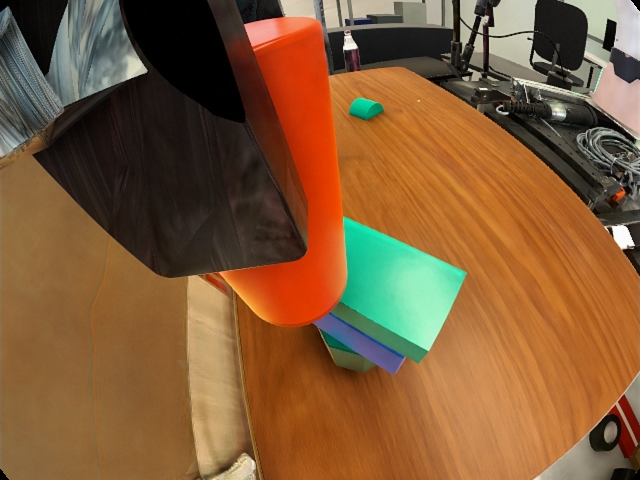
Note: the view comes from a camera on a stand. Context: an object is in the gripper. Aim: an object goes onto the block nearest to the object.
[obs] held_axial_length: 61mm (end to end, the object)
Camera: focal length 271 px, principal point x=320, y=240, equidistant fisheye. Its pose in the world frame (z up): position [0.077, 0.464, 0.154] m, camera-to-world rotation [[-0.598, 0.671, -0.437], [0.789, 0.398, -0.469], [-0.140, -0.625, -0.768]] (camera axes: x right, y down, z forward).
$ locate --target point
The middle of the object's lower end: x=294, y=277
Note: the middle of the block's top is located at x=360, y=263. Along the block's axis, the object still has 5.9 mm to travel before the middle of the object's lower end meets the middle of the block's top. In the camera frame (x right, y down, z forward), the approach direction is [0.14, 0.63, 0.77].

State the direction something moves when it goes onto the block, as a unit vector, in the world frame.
[0.00, 0.00, -1.00]
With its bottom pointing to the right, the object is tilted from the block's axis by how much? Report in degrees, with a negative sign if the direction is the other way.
0
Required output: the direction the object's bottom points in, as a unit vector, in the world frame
[-0.03, -0.05, -1.00]
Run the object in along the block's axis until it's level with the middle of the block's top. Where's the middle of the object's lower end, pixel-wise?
x=298, y=287
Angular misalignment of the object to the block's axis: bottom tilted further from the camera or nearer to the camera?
Further
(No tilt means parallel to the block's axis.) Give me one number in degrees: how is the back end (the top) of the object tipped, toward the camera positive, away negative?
+3°
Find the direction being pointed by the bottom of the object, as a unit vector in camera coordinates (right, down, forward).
[0.12, 0.58, 0.80]
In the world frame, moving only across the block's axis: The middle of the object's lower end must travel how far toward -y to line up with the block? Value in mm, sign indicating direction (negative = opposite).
-11.0
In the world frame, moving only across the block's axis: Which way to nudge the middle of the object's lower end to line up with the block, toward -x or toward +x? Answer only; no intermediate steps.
-x
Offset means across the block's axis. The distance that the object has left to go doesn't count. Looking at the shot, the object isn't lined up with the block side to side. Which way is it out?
Left
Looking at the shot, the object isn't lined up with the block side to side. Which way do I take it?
Right
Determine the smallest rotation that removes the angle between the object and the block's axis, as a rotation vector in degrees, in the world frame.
[3, -2, 0]
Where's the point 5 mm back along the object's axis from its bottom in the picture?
x=290, y=268
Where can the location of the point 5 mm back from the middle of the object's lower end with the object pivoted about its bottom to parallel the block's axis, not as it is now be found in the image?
x=290, y=267
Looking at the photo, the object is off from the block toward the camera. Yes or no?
Yes
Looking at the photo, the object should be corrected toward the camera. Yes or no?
No
